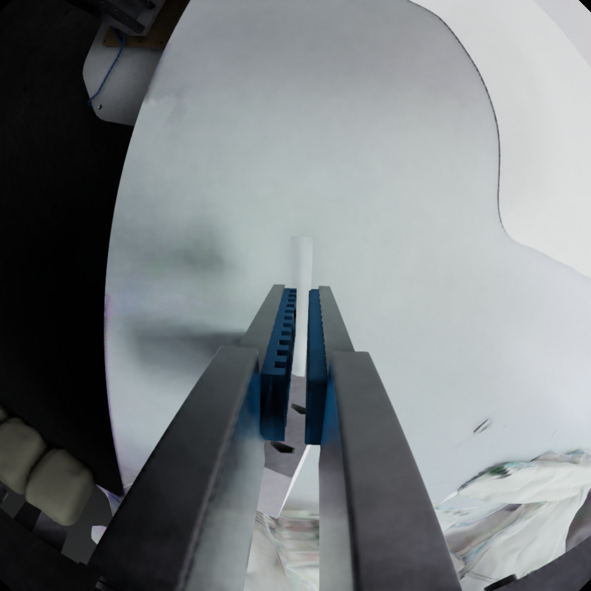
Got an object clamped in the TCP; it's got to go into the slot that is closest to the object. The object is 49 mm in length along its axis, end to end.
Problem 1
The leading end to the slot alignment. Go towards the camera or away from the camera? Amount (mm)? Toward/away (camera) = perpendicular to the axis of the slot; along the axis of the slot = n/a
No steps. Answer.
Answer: 1.4 mm towards

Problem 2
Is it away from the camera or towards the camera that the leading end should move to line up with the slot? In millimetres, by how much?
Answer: 1.4 mm towards

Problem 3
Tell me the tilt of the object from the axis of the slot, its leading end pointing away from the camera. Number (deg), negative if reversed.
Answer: -4

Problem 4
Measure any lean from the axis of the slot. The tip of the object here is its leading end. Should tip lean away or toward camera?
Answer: away

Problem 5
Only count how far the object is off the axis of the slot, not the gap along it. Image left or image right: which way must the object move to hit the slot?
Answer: Image right
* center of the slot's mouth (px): [301, 410]
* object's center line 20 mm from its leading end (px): [299, 324]
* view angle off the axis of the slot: 43 degrees
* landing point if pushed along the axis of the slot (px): [290, 405]
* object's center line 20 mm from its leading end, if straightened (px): [308, 328]
